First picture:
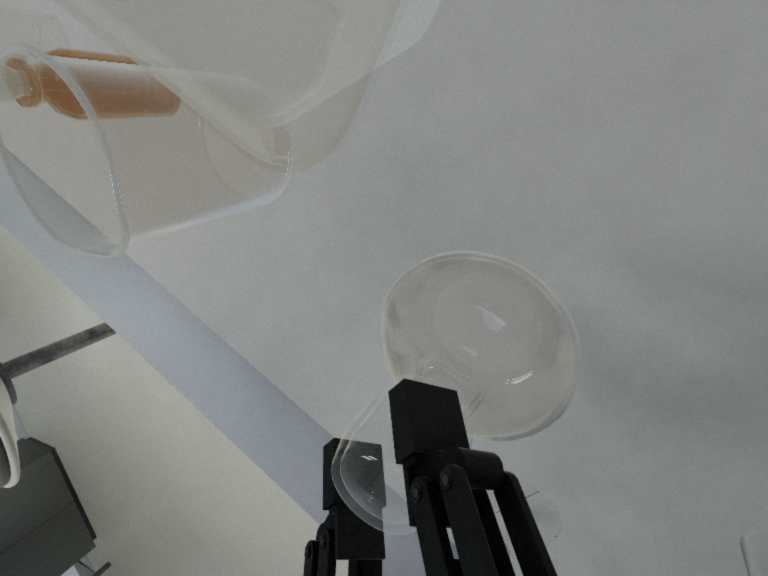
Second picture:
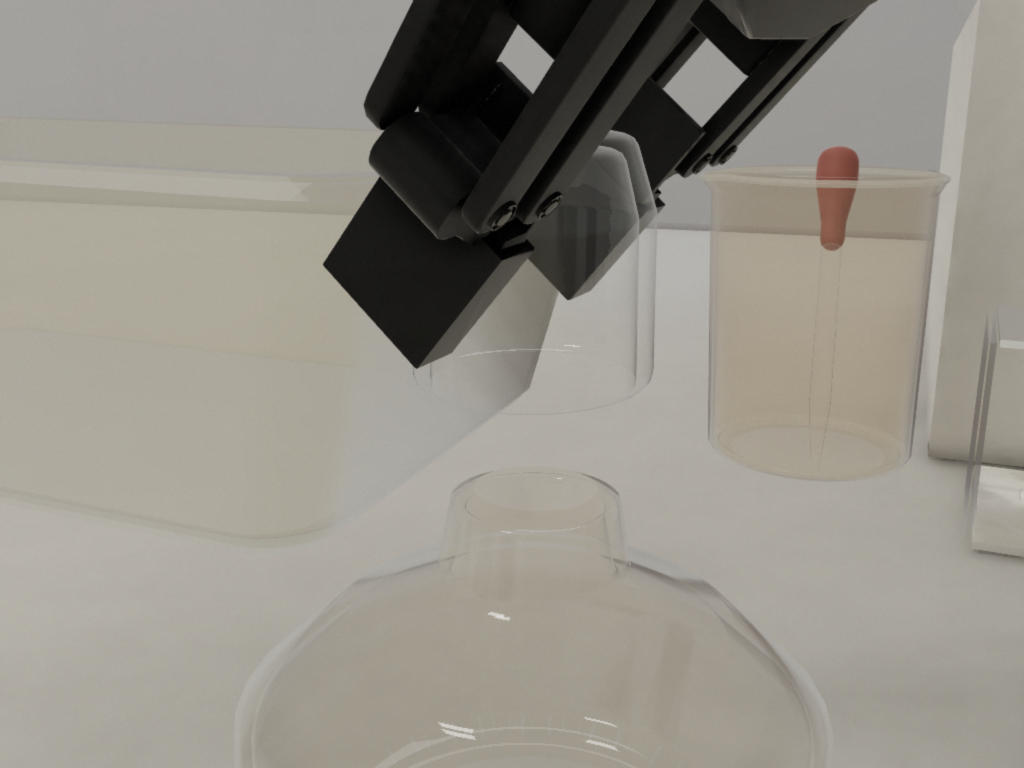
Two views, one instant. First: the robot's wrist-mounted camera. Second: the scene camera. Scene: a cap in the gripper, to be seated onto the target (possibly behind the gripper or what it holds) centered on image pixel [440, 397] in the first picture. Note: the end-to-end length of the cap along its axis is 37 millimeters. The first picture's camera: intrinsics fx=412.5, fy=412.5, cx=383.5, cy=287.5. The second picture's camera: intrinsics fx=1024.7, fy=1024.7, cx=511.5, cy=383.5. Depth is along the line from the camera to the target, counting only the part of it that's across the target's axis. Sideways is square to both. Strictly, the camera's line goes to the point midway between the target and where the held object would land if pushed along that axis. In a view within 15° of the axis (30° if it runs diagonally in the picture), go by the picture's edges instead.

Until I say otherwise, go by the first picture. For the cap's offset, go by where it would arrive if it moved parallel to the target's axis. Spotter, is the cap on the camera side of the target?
Yes

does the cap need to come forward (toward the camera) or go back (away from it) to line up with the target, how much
back, 2.1 mm
